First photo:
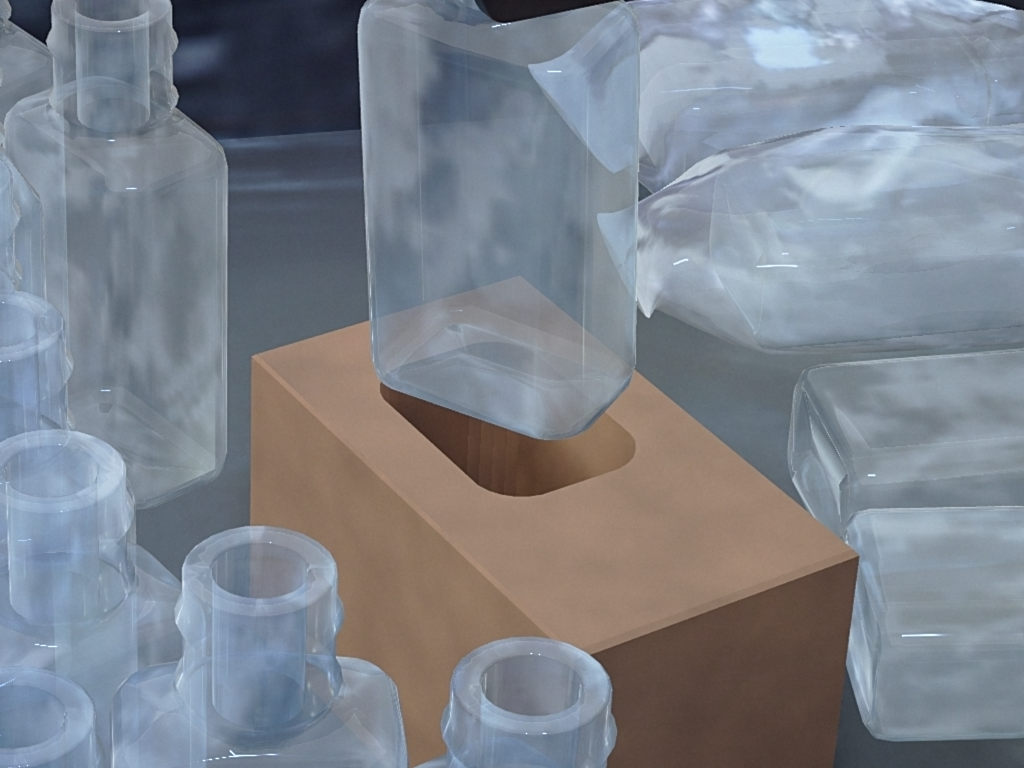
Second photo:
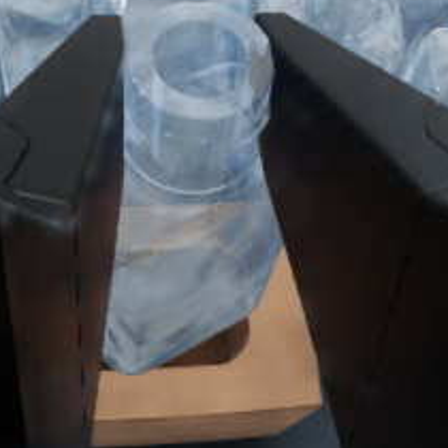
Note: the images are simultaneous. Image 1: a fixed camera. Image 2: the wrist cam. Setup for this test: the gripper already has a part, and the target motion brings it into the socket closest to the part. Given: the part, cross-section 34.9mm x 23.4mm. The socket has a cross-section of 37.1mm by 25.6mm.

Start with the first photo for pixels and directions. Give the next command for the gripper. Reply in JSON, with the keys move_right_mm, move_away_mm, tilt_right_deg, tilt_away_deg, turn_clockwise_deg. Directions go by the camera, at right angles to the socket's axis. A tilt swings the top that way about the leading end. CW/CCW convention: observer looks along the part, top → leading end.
{"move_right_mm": 0.8, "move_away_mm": -1.4, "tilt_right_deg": 3, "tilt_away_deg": 4, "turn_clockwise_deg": 26}
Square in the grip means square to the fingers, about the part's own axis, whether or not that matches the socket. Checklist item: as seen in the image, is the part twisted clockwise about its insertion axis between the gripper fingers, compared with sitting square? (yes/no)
No
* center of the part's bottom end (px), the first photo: x=503, y=379
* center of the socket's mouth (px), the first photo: x=506, y=416
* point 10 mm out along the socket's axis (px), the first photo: x=510, y=356
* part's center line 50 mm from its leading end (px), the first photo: x=499, y=73
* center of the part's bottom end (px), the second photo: x=167, y=301
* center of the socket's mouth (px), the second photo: x=157, y=307
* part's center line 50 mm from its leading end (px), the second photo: x=184, y=183
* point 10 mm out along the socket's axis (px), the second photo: x=160, y=294
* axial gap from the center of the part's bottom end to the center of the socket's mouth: 5.2 mm
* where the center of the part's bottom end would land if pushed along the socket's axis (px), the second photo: x=165, y=308
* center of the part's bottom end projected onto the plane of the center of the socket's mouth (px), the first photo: x=501, y=410
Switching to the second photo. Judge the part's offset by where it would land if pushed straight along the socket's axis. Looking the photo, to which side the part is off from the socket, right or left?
Right
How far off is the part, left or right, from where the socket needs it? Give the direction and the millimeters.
1.6 mm right
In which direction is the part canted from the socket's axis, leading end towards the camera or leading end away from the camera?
towards
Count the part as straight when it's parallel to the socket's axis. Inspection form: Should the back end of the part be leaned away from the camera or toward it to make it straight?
The back end should be leaned 4.1° toward the camera.
